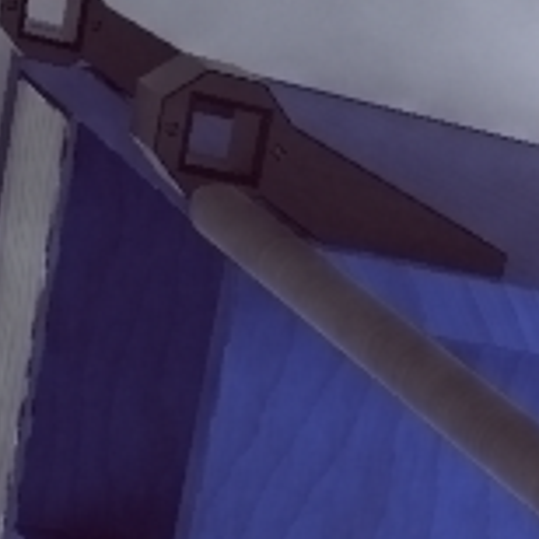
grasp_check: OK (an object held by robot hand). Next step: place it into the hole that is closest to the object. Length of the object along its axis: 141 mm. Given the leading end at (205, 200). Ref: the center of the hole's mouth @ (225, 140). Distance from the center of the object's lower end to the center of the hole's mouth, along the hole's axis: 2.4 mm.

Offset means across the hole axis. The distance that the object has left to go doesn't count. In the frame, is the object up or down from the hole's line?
It's down from the line in the frame.
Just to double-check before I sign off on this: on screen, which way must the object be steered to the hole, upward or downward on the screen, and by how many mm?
Upward, 5.4 mm
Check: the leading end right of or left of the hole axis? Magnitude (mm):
left, 3.6 mm
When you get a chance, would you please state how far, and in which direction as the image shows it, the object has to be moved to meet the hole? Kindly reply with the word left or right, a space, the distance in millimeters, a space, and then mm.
right 3.6 mm
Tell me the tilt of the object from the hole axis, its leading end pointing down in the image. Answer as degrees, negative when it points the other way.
-5
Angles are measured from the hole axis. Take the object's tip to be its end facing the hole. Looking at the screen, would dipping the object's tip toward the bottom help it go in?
Yes
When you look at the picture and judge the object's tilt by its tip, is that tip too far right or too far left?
The tip is too far left.
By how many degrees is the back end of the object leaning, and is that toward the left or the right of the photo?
5°, toward the right.
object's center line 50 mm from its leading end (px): (403, 359)
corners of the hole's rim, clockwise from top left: (195, 96), (268, 114), (254, 183), (181, 167)
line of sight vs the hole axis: 17°
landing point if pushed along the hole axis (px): (200, 195)
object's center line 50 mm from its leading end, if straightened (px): (346, 319)
